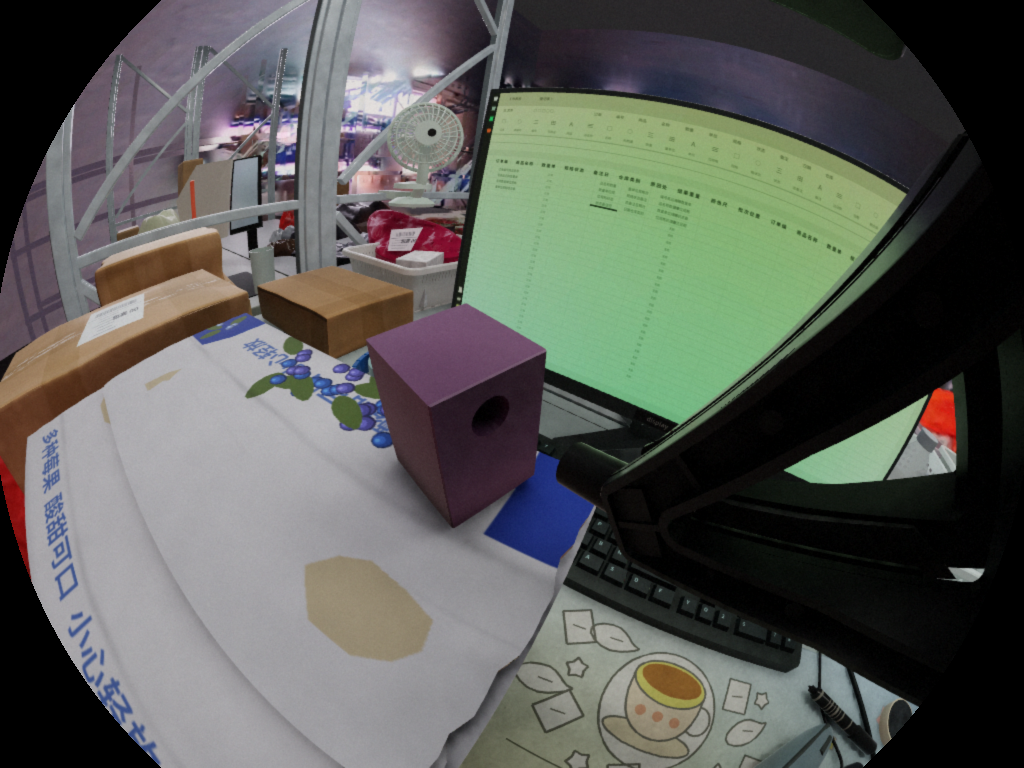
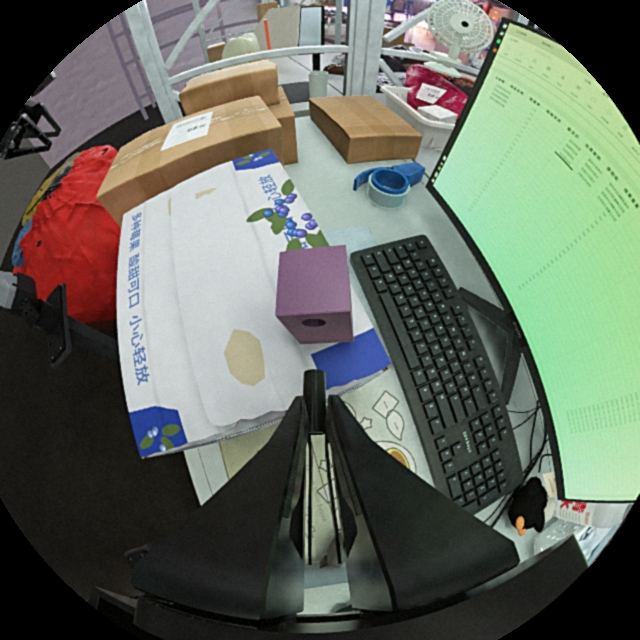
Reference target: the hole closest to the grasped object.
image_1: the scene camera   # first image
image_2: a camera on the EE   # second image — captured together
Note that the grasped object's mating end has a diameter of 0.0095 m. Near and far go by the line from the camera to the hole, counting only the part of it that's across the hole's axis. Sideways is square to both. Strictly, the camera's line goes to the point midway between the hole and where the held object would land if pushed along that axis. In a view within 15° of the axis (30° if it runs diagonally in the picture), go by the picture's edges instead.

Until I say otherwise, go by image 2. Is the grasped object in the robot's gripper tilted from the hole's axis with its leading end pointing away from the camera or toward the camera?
away
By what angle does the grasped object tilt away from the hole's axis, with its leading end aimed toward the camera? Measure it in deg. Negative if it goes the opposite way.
-12
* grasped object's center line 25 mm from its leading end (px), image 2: (314, 432)
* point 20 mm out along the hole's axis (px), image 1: (552, 468)
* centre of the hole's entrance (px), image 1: (491, 416)
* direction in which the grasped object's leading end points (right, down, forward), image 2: [-0.01, -0.84, 0.54]
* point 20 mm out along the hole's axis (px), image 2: (314, 366)
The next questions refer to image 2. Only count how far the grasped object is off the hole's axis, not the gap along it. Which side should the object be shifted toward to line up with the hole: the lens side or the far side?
the far side
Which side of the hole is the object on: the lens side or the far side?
the lens side
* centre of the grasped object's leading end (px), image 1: (571, 463)
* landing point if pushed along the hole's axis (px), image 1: (493, 401)
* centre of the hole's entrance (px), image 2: (313, 322)
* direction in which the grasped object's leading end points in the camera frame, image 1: [-0.67, -0.29, 0.68]
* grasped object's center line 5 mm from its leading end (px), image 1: (592, 474)
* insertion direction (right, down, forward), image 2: [-0.01, -0.94, 0.35]
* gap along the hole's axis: 23.6 mm
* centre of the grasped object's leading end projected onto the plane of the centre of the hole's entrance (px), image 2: (314, 319)
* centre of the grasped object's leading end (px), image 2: (314, 372)
